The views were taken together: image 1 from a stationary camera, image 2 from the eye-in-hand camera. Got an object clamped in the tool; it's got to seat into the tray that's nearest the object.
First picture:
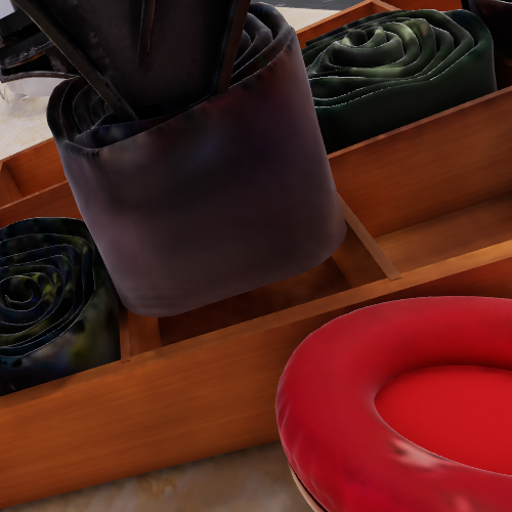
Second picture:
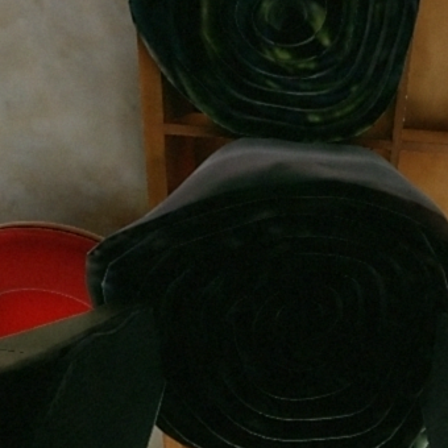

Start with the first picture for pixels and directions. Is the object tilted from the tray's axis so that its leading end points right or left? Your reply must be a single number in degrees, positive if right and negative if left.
+1
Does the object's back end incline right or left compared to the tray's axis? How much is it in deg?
1° left
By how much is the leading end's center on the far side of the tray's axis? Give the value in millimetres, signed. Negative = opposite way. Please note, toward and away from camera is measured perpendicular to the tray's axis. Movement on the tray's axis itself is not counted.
+8
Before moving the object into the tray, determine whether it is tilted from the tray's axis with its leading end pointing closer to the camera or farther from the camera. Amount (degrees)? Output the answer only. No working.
0°
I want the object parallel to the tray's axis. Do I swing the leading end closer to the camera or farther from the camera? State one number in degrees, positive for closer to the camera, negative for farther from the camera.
0
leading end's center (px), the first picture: (218, 238)
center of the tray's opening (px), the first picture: (227, 252)
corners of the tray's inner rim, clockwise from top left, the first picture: (121, 236), (307, 167), (388, 277), (129, 356)
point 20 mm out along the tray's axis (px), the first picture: (210, 208)
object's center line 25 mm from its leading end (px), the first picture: (196, 183)
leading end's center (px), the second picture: (298, 246)
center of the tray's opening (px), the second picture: (278, 247)
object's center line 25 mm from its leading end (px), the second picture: (298, 271)
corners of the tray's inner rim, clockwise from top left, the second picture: (163, 132), (393, 149), (371, 340), (174, 334)
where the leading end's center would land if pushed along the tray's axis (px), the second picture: (299, 244)
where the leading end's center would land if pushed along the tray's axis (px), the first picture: (220, 242)
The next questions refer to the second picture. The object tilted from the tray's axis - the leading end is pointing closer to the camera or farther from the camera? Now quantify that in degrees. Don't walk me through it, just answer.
1° farther
